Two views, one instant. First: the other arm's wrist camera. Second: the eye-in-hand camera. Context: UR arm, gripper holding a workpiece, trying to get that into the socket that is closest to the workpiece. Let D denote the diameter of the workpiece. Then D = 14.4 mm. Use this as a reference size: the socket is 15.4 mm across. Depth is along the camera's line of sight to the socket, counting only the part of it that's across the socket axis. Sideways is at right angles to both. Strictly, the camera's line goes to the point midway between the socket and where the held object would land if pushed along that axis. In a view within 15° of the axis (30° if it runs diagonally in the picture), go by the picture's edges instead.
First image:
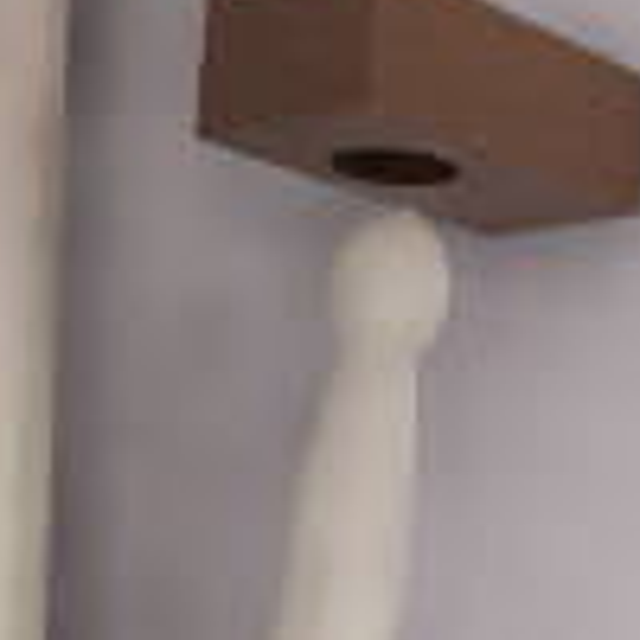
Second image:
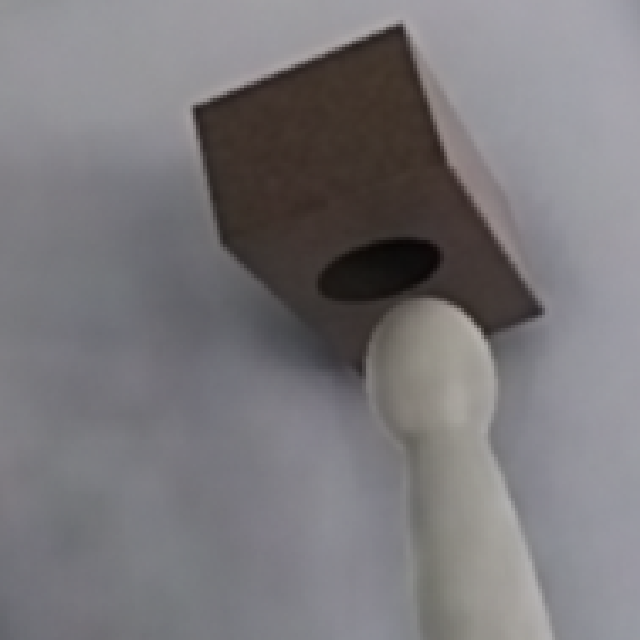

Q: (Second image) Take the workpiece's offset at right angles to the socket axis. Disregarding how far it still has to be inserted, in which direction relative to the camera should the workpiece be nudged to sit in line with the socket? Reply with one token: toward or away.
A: away
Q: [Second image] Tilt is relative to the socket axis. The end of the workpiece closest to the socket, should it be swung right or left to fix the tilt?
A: It should be swung left.
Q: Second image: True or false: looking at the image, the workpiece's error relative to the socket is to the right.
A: True
